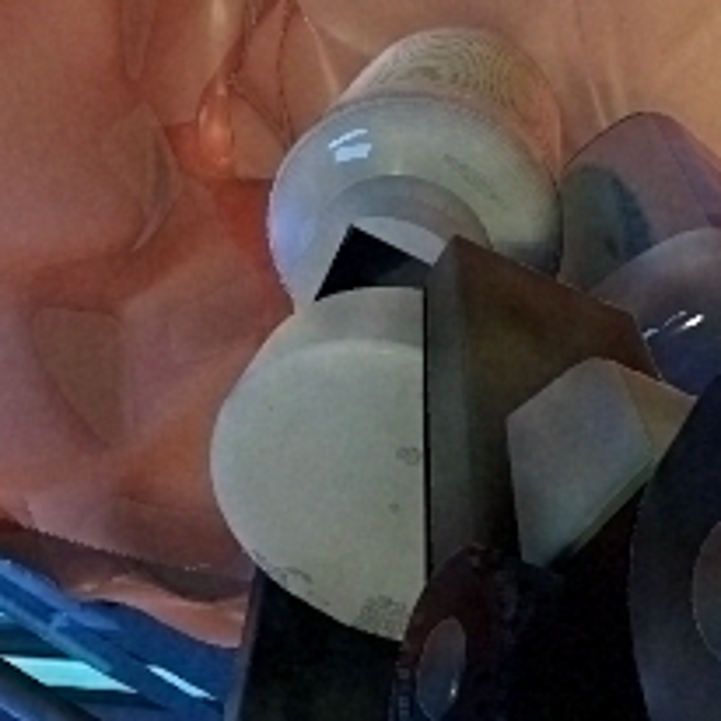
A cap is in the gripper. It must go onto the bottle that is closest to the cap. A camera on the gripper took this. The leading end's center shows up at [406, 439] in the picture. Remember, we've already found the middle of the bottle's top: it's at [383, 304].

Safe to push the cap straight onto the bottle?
No. Move the cap 9 mm to the left and 6 mm away from the viewer. Then push it straight on.
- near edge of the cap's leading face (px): [457, 299]
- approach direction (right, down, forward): [0.26, -0.45, 0.85]
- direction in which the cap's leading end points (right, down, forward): [0.28, -0.42, 0.86]
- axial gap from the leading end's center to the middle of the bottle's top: 35 mm
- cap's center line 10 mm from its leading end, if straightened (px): [389, 503]
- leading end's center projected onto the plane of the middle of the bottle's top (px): [445, 289]
